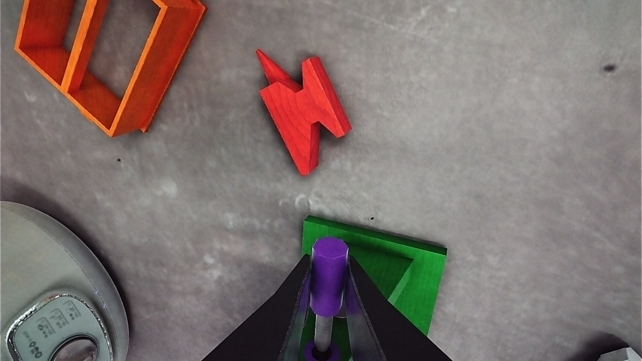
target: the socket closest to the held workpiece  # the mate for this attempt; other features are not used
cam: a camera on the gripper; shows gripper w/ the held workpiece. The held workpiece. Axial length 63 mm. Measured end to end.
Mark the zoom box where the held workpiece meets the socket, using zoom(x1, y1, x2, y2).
zoom(280, 261, 380, 361)
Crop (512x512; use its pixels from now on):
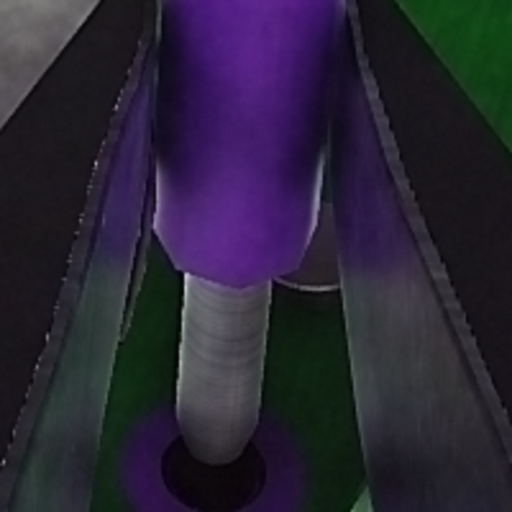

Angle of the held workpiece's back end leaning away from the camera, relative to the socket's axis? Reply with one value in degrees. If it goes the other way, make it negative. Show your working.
If it were straight, the held workpiece would be seen about 44° from end-on
It's seen about 38° from end-on
Its back end leans 44 - 38 = 6° toward the camera, so its leading end points away from the camera
Final answer: -6

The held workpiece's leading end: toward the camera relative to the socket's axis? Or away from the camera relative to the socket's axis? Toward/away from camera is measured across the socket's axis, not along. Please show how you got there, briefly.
Leading end at (214, 440), socket at (213, 470)
Gap along the axis ≈ 0.8 mm
Pushed straight in, it lands at (214, 446)
Its miss has a component of 23.4 px away from the camera
Scale that way ≈ 8.27 px/mm
Offset = 23.4 / 8.27 = 2.8 mm
Final answer: away

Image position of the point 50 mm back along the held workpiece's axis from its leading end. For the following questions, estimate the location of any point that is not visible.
(248, 47)

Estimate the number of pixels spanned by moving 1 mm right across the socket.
10.4

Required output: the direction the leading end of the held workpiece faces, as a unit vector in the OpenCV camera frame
[-0.06, 0.87, 0.48]
